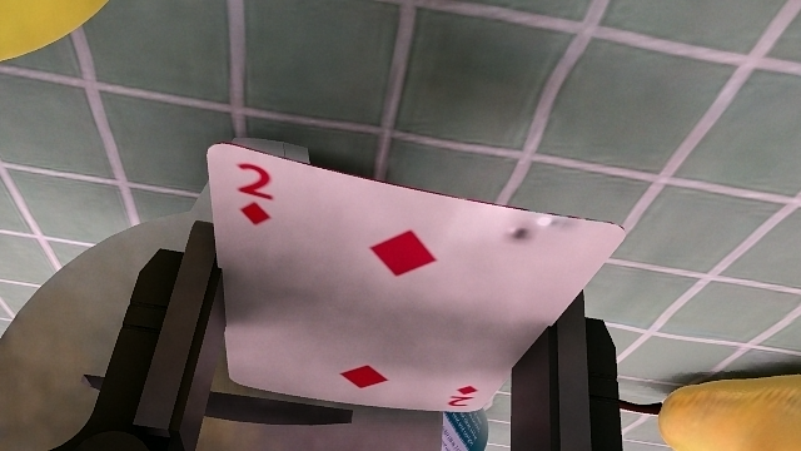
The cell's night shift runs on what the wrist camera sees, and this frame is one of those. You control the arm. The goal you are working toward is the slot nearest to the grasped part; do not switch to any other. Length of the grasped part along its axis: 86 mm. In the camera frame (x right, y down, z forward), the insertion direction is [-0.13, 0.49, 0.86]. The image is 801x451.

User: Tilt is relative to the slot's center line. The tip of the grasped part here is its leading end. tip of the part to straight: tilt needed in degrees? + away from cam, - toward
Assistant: +2°

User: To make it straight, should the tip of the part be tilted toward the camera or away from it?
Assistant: The tip should be tilted 2° away from the camera.

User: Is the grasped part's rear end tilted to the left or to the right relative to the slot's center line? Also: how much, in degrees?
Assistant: 1° right

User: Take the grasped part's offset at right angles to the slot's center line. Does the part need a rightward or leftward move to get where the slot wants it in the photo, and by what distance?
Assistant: Leftward, 30.9 mm
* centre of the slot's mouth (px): [216, 405]
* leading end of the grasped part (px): [355, 400]
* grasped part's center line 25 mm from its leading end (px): [368, 360]
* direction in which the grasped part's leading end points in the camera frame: [-0.15, 0.52, 0.84]
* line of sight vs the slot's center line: 17°
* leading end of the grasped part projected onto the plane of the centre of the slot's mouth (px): [354, 404]
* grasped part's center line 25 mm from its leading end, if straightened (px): [365, 363]
